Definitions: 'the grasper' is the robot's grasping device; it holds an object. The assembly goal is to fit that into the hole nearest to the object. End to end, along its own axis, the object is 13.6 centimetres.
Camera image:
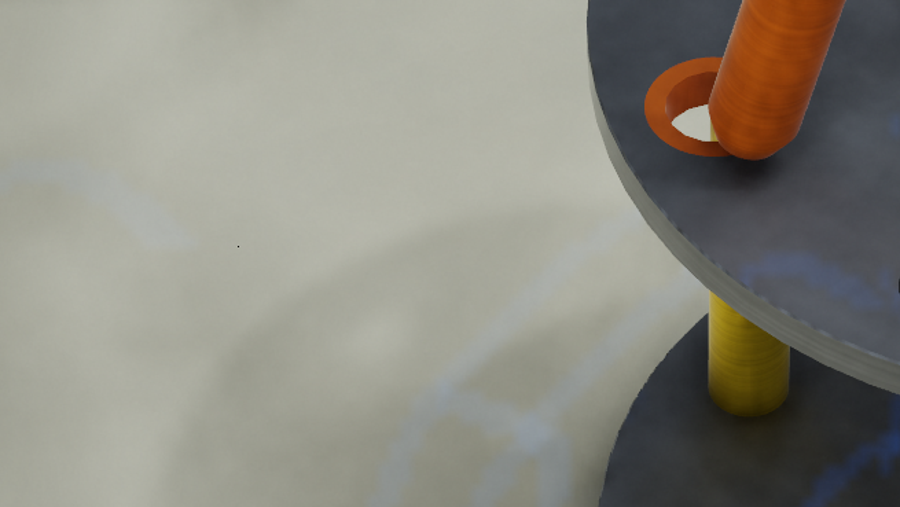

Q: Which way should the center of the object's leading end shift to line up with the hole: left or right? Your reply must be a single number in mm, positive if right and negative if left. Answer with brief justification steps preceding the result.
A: Lower end at [747, 134], hole at [714, 106]
Gap along the axis ≈ 4.5 mm
Pushed straight in, it lands at [746, 159]
Its miss has a component of 32.9 px right
Scale that way ≈ 7.83 px/mm
Offset = 32.9 / 7.83 = 4.2 mm
=> -4.2

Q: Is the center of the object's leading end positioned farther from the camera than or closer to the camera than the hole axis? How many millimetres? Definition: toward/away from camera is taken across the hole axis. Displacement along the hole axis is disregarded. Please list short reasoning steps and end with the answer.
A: Lower end at [747, 134], hole at [714, 106]
Gap along the axis ≈ 4.5 mm
Pushed straight in, it lands at [746, 159]
Its miss has a component of 52.3 px closer to the camera
Scale that way ≈ 5.59 px/mm
Offset = 52.3 / 5.59 = 9.4 mm
=> closer, 9.4 mm

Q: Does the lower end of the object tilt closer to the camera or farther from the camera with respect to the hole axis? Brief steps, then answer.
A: If it were straight, the object would be seen about 45° from end-on
It's seen about 44° from end-on
Its back end leans 45 - 44 = 1° closer to the camera, so its lower end points farther from the camera
=> farther

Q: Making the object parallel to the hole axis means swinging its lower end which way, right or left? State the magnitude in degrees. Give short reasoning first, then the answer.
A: Lower end at [747, 134]
20 mm back along its center line: [784, 28]
If it were straight, that would be at [748, 21]
The difference has a component of 35.5 px right
At about 8.1 px/mm, that's 35.5 / 8.1 = 4.4 mm
Its back end leans asin(4.4 / 20) = 13° that way, so its lower end points left
=> right, 13 deg

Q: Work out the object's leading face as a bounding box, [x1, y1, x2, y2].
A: [709, 105, 784, 163]

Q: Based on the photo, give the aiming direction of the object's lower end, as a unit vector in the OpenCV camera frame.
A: [-0.20, 0.62, 0.76]
